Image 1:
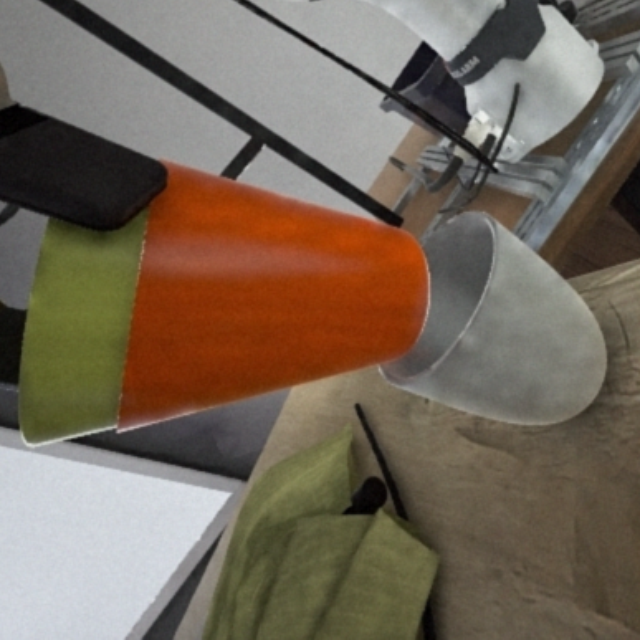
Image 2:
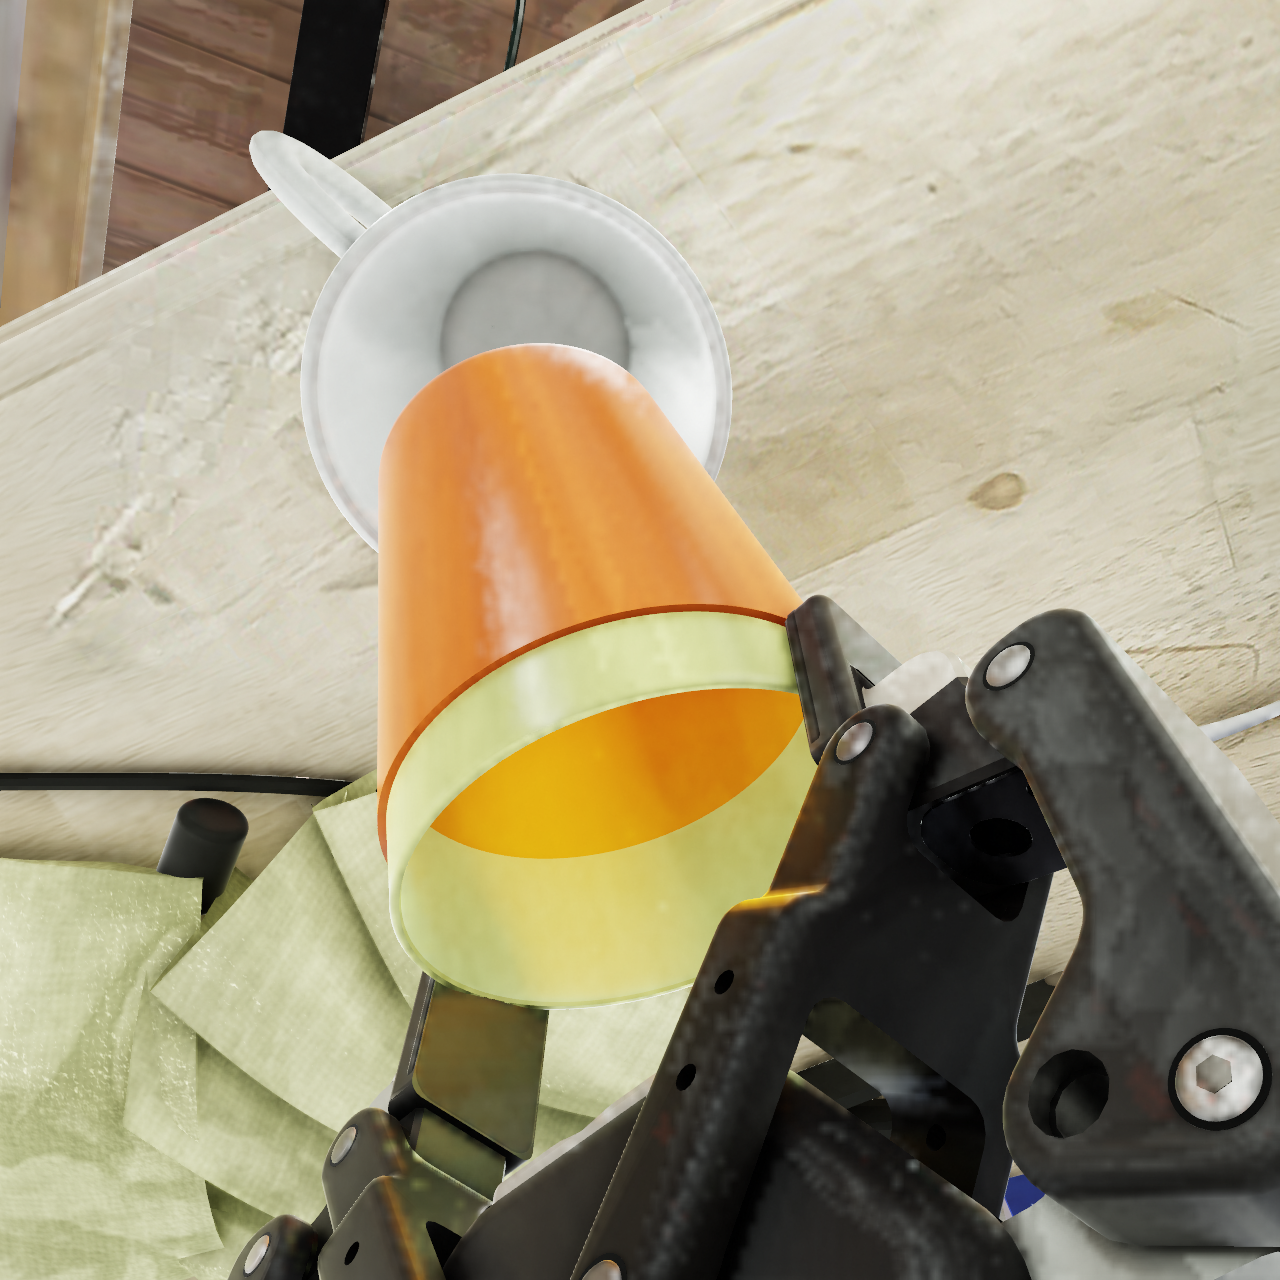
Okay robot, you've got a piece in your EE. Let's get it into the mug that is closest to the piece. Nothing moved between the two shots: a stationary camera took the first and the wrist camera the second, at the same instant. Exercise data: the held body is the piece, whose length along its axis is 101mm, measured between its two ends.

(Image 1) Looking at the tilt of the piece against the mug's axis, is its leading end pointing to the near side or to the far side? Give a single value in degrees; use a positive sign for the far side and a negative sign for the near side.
14.5
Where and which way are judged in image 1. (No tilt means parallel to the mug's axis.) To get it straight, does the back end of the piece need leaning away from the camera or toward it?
Away from the camera
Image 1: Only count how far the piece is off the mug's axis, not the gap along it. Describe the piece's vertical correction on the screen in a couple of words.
Move it up
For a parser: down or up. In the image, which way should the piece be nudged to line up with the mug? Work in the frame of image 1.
up
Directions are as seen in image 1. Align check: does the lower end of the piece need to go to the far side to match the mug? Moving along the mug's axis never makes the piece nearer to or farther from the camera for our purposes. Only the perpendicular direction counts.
Yes
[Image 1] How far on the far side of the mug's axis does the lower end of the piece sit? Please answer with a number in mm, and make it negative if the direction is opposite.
-2
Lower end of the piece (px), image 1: [393, 292]
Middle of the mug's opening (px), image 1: [429, 288]
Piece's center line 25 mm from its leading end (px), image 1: [341, 291]
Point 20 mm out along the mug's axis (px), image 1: [396, 269]
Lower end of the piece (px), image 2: [524, 468]
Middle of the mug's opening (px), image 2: [518, 405]
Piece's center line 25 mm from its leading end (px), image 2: [549, 543]
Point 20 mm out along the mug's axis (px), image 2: [513, 422]
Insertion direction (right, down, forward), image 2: [-0.05, -0.35, 0.93]
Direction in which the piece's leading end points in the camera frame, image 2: [-0.26, -0.68, 0.69]
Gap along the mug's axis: 17 mm
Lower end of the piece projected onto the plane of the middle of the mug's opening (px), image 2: [528, 451]
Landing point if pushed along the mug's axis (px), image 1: [421, 307]
